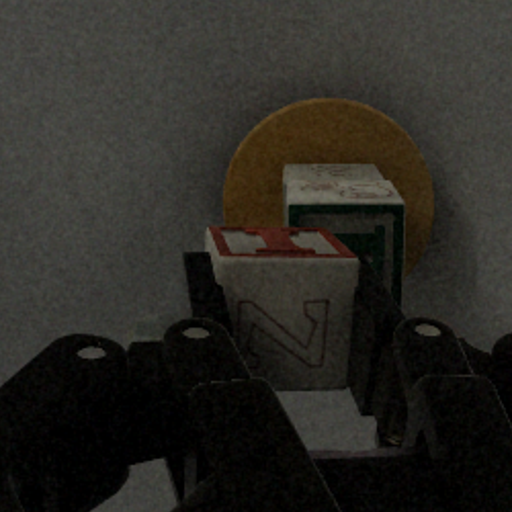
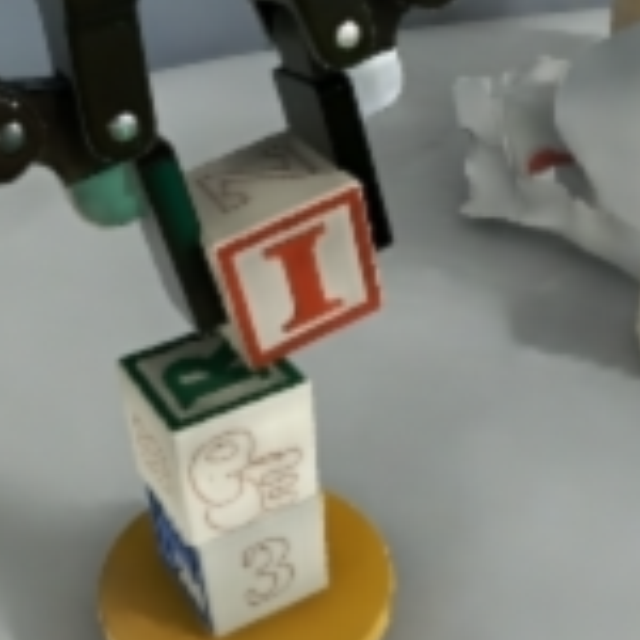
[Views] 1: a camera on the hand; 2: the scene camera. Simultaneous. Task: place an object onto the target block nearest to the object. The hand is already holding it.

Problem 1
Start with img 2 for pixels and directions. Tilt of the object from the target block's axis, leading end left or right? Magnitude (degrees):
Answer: 10° right

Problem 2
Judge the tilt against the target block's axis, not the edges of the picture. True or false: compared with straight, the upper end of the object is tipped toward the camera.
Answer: True

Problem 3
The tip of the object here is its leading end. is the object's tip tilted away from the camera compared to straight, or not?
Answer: yes

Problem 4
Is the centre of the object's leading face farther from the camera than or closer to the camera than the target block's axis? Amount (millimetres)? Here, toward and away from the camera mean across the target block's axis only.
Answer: 12.8 mm farther

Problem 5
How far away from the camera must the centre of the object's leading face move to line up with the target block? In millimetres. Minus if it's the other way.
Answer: -12.8

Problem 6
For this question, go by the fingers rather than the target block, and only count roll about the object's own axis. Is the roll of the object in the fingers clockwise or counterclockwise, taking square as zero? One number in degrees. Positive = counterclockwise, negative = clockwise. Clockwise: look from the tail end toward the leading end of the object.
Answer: 0

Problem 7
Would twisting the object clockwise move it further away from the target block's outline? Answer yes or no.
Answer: Yes

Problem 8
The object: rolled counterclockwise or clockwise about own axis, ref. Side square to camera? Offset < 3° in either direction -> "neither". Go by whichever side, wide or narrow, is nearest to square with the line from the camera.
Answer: Counterclockwise
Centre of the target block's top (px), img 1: (346, 260)
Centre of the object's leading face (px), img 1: (264, 285)
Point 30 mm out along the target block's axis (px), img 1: (355, 301)
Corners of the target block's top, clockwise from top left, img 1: (285, 201), (407, 201), (402, 316), (287, 316)
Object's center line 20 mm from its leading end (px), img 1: (278, 311)
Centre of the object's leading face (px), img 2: (287, 303)
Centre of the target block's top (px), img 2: (209, 368)
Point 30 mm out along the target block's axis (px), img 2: (193, 233)
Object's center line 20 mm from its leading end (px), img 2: (265, 224)
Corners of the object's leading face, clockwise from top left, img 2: (195, 299), (317, 242), (386, 308), (252, 375)
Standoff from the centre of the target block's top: 5.4 mm
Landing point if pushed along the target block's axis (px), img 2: (288, 325)
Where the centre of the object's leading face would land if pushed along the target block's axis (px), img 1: (265, 278)
